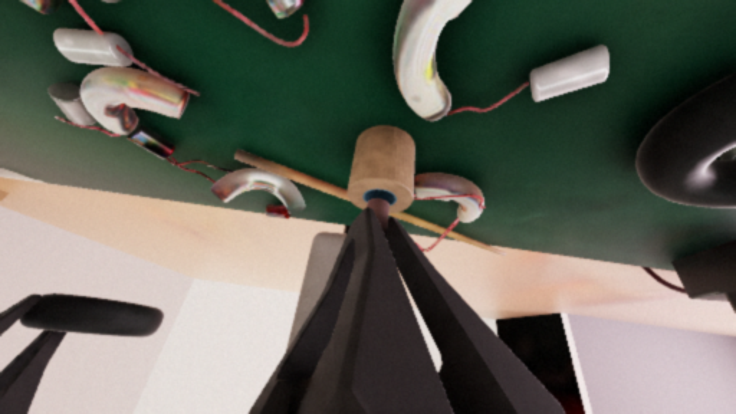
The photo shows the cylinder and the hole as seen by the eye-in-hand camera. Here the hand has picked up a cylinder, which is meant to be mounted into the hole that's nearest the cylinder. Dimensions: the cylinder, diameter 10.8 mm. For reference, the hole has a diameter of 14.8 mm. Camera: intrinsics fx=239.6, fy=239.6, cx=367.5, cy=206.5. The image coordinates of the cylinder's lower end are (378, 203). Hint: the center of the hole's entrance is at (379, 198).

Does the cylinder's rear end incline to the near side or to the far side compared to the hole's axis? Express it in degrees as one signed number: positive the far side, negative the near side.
-4.8
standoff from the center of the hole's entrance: 2.7 mm
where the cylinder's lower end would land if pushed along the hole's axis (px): (379, 198)
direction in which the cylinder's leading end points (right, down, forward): [0.15, -0.82, 0.55]
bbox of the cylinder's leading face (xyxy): [367, 197, 389, 210]
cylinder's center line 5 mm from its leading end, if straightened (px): (377, 213)
